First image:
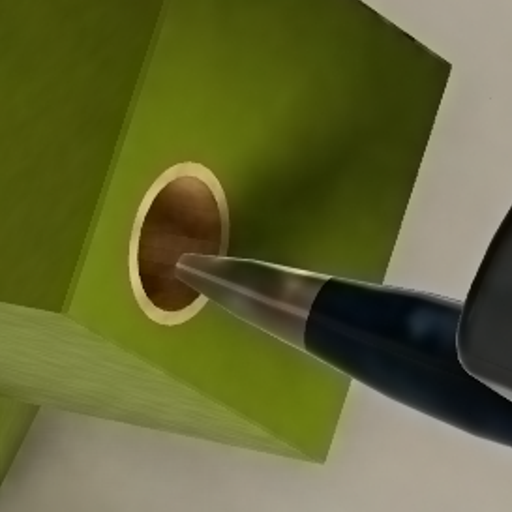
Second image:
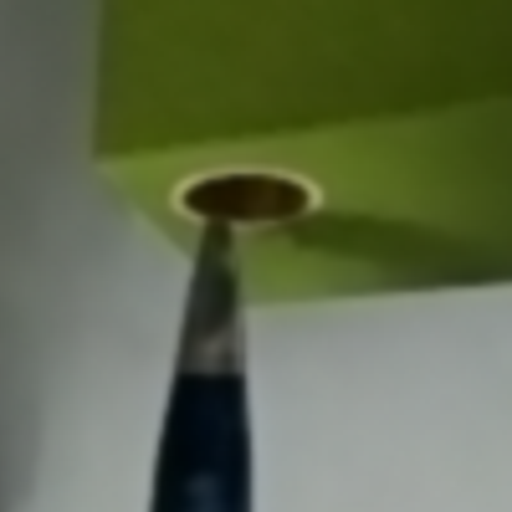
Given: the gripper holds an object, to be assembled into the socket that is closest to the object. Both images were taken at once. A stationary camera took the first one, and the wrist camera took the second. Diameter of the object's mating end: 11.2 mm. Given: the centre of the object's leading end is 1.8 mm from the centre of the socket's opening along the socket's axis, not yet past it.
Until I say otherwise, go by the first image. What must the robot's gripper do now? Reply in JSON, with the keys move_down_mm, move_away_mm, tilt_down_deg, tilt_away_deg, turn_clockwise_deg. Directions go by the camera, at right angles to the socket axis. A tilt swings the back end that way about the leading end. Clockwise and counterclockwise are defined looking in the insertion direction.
{"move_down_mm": -1.9, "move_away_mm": 1.7, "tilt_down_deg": -8, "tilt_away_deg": -13, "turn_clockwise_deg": 0}
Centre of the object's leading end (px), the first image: (181, 265)
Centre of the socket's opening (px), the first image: (179, 243)
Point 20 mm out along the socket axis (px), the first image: (354, 276)
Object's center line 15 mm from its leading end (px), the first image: (323, 315)
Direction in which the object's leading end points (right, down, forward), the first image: [-0.87, -0.31, 0.38]
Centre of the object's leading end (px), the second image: (219, 216)
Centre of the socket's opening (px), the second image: (245, 199)
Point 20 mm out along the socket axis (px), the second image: (232, 402)
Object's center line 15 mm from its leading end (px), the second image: (209, 373)
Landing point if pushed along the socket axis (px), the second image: (220, 197)
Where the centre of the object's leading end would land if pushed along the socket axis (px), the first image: (165, 262)
